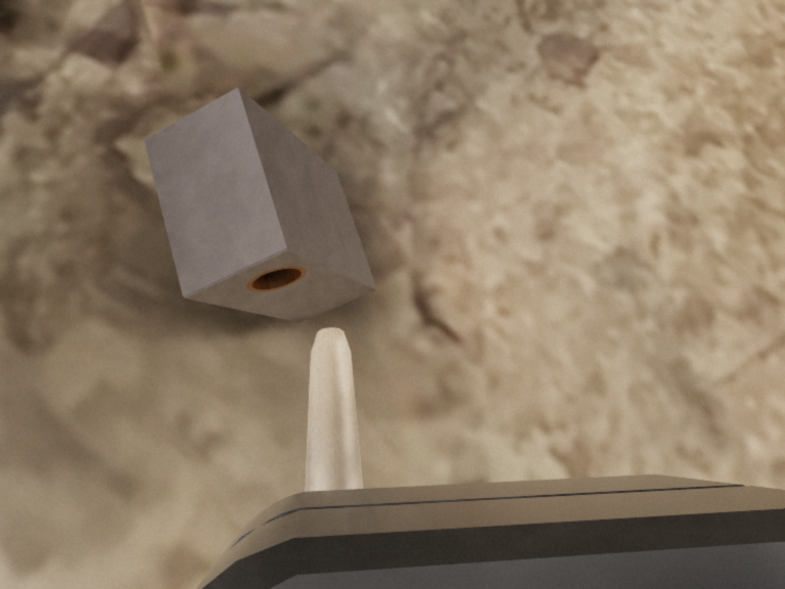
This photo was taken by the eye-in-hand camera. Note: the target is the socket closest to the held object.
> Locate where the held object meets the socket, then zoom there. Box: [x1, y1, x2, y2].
[130, 170, 440, 480]
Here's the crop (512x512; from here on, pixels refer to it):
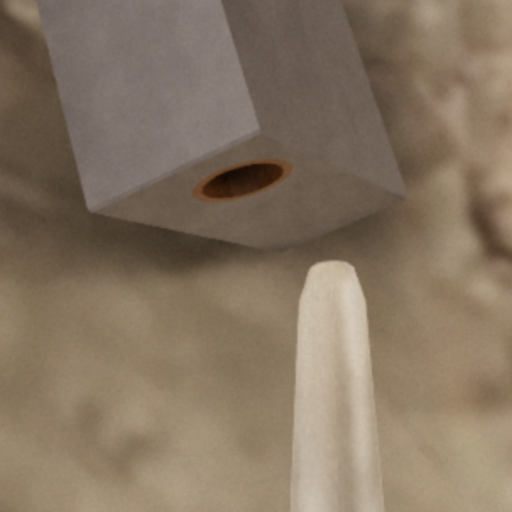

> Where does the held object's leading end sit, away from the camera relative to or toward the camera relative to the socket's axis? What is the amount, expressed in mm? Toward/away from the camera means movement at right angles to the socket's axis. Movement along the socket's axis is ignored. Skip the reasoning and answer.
Toward, 1.5 mm

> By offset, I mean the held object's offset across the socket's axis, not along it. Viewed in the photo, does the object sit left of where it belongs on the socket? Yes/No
No

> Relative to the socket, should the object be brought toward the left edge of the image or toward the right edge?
It should be brought toward the left edge.

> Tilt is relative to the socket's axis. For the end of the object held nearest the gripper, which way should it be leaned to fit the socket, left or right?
right

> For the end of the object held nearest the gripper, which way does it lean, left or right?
left

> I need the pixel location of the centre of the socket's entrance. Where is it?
(243, 181)

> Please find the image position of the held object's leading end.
(331, 264)

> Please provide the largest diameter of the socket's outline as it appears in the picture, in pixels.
84 px

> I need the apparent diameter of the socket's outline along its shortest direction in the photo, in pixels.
28 px

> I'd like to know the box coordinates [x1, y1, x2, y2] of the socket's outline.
[202, 163, 282, 198]

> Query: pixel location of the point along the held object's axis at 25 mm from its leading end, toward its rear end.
(334, 445)

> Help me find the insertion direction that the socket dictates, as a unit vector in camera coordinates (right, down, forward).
[-0.32, -0.91, 0.25]

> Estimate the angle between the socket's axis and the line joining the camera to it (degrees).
70.6°

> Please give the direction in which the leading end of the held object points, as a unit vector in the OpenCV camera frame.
[-0.05, -0.96, 0.28]

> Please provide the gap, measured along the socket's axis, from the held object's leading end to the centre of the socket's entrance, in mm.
16.3 mm

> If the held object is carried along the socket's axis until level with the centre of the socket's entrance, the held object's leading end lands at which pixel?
(299, 161)

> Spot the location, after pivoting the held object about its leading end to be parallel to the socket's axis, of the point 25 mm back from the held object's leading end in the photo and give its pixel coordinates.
(385, 435)
